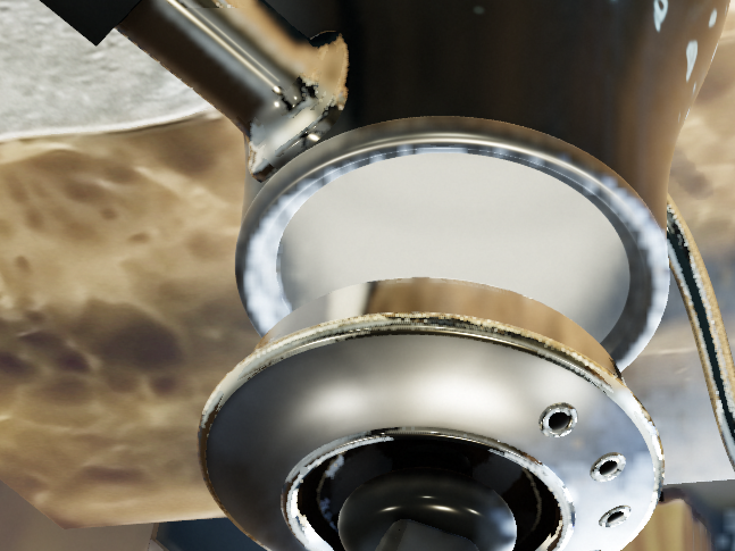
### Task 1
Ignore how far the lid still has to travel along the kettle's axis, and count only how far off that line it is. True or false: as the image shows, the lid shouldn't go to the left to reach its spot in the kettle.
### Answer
True

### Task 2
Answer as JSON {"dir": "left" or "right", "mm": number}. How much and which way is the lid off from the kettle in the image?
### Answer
{"dir": "left", "mm": 2.0}

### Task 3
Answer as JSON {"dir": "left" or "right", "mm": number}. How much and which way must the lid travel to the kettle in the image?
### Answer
{"dir": "right", "mm": 2.0}

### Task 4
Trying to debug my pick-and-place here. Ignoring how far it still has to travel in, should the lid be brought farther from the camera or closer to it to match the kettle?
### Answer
Farther

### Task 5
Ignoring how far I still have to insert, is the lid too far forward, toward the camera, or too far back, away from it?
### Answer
It's too far forward.

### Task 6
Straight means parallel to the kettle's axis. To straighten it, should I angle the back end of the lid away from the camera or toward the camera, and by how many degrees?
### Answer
Away from the camera, 5.7 degrees

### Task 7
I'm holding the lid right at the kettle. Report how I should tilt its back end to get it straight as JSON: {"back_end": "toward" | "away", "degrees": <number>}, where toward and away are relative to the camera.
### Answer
{"back_end": "away", "degrees": 5.7}
